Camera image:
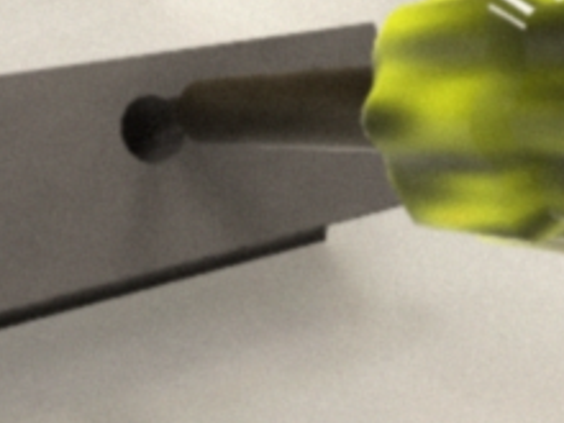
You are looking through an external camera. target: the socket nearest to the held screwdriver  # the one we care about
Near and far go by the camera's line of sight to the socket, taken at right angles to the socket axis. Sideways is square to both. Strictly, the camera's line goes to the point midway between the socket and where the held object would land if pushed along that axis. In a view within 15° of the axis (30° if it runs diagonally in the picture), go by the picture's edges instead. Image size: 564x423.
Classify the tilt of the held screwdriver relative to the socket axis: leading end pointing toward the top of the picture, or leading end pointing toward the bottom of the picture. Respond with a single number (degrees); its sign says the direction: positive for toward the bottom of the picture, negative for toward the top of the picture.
-9.8
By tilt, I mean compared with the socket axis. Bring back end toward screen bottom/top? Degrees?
Toward screen top, 9.8°
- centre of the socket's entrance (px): [153, 129]
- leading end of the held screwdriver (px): [157, 112]
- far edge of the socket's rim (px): [182, 117]
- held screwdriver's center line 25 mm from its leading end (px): [244, 110]
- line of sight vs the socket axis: 26.9°
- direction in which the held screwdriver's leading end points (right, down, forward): [-0.50, 0.01, 0.87]
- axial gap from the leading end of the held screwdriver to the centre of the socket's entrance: 1 mm
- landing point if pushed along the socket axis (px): [154, 114]
